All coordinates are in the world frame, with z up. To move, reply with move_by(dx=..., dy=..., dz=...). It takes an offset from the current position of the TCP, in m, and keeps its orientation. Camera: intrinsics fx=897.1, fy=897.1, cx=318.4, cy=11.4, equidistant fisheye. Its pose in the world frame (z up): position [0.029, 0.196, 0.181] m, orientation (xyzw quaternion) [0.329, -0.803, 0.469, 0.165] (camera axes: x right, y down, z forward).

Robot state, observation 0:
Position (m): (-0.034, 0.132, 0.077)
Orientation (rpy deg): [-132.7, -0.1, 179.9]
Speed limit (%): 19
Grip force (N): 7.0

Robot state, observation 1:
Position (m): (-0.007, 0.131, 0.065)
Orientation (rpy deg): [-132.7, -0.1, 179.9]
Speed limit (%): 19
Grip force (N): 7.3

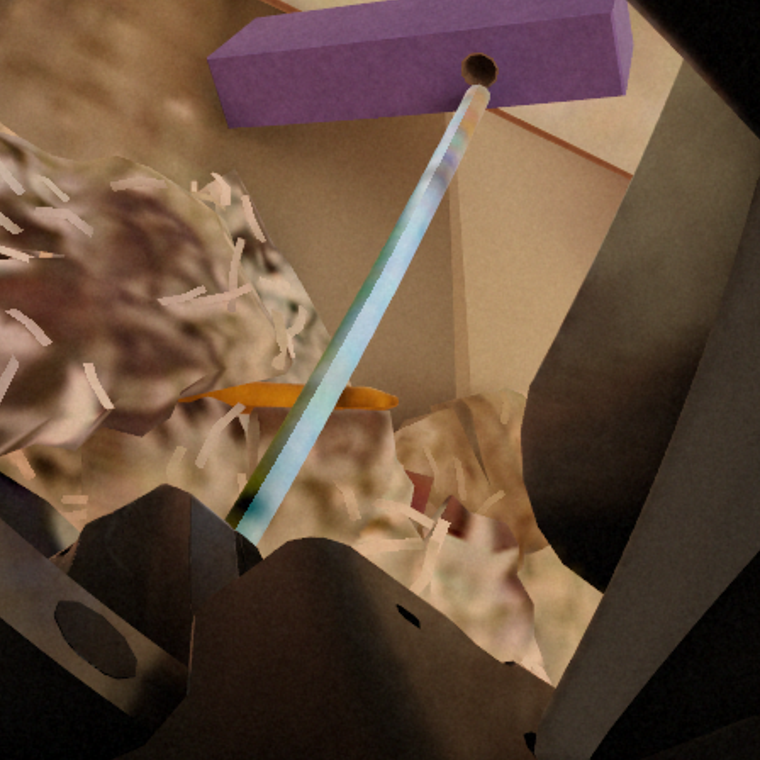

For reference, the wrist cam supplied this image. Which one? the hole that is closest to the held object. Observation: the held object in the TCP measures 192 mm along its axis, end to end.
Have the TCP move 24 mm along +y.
move_by(dx=0.000, dy=0.024, dz=0.000)
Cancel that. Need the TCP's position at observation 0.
(-0.034, 0.132, 0.077)
